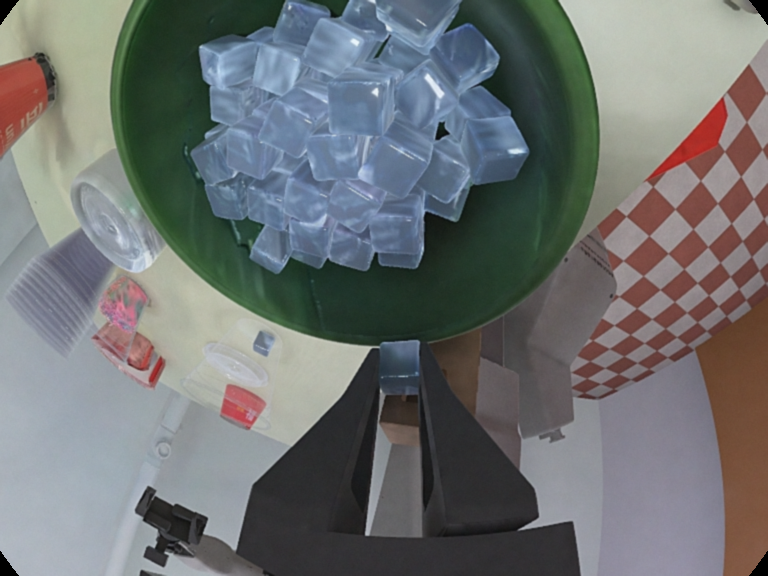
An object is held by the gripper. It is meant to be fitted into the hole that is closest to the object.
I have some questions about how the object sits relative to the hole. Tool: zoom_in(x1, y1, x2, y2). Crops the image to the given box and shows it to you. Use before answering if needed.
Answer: zoom_in(350, 320, 490, 460)
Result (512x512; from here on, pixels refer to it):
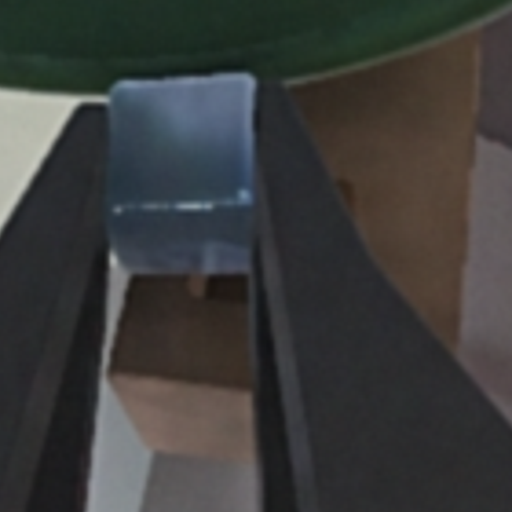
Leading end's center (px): [200, 211]
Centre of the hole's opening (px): [274, 237]
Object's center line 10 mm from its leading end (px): [188, 173]
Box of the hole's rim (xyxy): [185, 166, 360, 313]
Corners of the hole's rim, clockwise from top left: [213, 166], [360, 180], [341, 313], [185, 296]
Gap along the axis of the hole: 9.1 mm
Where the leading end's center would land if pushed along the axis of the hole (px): [208, 243]

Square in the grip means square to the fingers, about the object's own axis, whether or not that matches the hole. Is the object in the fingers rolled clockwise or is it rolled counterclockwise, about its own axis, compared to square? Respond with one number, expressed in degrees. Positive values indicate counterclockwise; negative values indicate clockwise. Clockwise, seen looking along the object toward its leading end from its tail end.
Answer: -1

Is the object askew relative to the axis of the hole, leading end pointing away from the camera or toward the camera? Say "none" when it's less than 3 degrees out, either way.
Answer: none

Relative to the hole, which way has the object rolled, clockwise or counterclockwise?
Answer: Counterclockwise

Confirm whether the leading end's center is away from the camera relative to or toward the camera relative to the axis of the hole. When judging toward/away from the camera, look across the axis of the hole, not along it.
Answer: Away

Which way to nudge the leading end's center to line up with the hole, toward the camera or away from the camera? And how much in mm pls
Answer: Toward, 1.1 mm
